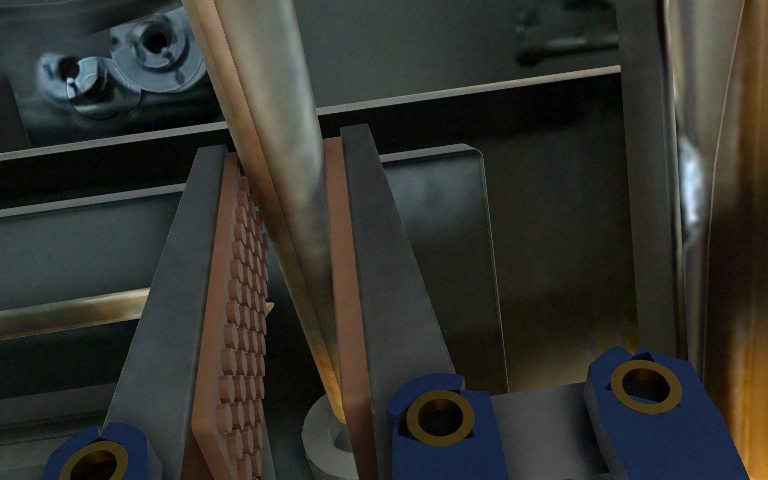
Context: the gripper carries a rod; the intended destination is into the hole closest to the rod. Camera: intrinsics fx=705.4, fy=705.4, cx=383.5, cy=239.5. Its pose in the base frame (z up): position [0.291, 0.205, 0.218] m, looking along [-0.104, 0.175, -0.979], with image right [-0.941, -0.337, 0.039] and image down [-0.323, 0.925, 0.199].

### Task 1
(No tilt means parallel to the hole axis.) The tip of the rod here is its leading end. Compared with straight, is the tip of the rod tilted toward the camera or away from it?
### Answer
The tip is tilted 11° away from the camera.

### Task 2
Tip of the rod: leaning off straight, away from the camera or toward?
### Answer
Away

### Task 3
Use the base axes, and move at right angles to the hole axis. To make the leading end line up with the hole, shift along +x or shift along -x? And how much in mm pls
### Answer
+x, 0.2 mm

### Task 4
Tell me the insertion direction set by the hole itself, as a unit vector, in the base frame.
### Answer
[-0.39, 0.73, -0.56]

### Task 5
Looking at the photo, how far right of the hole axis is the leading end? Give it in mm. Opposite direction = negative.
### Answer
2.2

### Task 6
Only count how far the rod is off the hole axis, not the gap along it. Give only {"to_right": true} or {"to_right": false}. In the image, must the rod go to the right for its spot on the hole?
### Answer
{"to_right": false}

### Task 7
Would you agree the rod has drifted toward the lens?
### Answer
No

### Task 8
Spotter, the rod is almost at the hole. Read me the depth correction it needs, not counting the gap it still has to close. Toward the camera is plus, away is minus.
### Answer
+4.5 mm

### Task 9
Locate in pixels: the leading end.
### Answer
(355, 404)

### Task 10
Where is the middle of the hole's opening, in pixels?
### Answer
(353, 428)

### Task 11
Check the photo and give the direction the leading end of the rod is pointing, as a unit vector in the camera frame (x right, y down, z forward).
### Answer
[0.07, 0.55, 0.83]

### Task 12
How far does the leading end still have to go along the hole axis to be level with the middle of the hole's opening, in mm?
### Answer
4.7 mm

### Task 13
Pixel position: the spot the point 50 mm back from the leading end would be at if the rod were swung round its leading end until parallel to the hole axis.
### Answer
(327, 291)

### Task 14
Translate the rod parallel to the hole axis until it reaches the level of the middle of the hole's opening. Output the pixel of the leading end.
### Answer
(357, 412)

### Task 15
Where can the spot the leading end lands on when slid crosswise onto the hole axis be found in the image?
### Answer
(351, 420)
